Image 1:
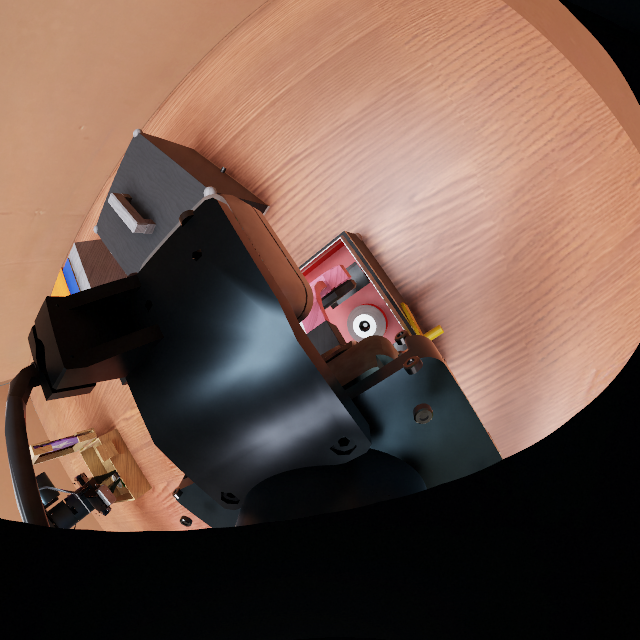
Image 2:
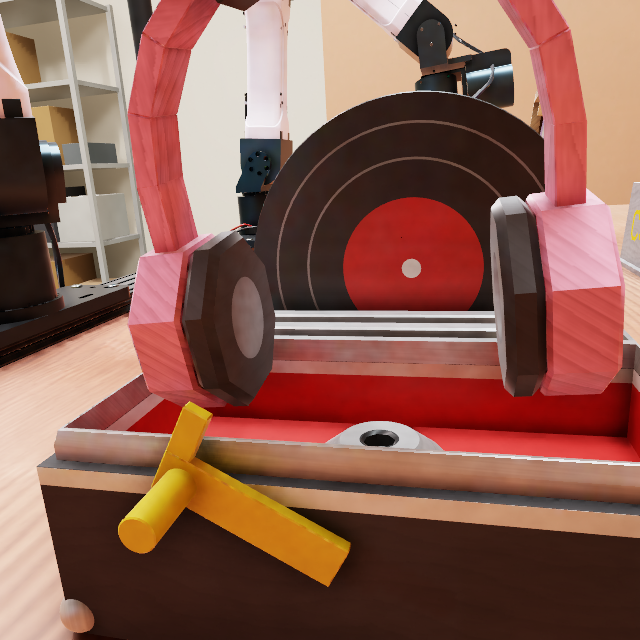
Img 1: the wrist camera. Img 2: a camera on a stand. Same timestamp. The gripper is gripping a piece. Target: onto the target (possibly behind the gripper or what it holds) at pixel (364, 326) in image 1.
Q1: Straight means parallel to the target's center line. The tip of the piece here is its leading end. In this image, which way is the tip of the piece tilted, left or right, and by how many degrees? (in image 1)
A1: Left, 9 degrees

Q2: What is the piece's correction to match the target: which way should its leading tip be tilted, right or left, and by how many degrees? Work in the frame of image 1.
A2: Right, 9 degrees
